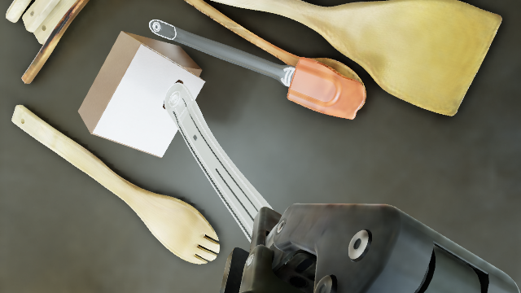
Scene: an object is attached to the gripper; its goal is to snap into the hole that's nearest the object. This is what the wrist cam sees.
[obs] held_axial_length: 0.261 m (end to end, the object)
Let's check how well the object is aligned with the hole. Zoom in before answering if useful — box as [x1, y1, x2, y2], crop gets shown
[120, 40, 230, 150]
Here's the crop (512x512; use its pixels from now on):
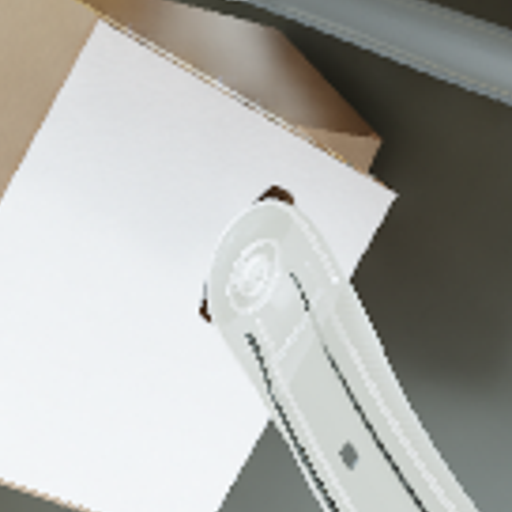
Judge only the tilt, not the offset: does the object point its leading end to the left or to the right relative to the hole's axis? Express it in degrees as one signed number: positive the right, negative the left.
5.2
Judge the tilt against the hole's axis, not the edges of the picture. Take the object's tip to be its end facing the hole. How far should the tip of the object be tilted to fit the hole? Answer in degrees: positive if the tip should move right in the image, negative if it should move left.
-5.2°
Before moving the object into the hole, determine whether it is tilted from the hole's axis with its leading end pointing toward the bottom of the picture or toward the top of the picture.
up
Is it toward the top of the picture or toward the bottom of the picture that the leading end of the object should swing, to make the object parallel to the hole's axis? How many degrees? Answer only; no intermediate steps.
down, 10.3°
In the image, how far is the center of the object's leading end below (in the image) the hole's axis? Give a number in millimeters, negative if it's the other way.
-6
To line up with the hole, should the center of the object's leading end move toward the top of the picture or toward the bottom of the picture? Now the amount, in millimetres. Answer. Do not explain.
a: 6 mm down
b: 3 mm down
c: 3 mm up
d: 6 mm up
a
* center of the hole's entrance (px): [246, 256]
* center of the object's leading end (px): [234, 231]
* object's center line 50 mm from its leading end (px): [346, 405]
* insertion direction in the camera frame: [-0.57, -0.42, 0.71]
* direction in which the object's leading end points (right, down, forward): [-0.48, -0.59, 0.65]
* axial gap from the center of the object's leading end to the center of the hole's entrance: 4 mm
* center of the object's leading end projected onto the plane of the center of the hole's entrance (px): [225, 224]
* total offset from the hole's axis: 7 mm
